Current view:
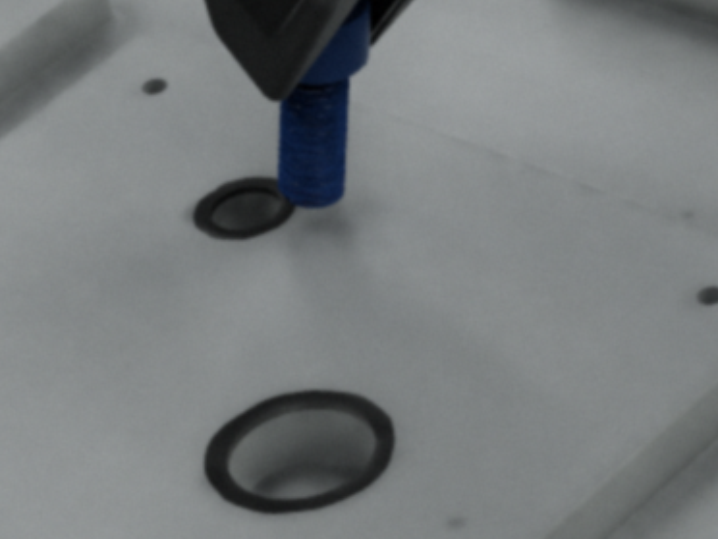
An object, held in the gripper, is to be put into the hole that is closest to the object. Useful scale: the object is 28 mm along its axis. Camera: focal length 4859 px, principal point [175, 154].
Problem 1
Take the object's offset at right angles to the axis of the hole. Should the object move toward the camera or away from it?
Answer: away
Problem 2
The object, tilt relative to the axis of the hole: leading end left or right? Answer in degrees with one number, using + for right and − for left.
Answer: -9
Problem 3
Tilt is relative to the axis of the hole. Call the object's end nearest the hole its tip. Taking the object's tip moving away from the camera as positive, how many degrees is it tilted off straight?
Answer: 4°
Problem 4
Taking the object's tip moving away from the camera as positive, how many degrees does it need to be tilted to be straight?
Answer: -4°
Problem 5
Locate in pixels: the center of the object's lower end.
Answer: [311, 188]
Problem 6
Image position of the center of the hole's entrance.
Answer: [245, 208]
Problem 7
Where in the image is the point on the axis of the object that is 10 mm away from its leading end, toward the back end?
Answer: [310, 122]
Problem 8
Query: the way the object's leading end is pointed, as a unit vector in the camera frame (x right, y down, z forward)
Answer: [0.03, 0.79, 0.62]
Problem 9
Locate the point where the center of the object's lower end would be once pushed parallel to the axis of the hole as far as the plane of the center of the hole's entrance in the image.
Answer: [318, 219]
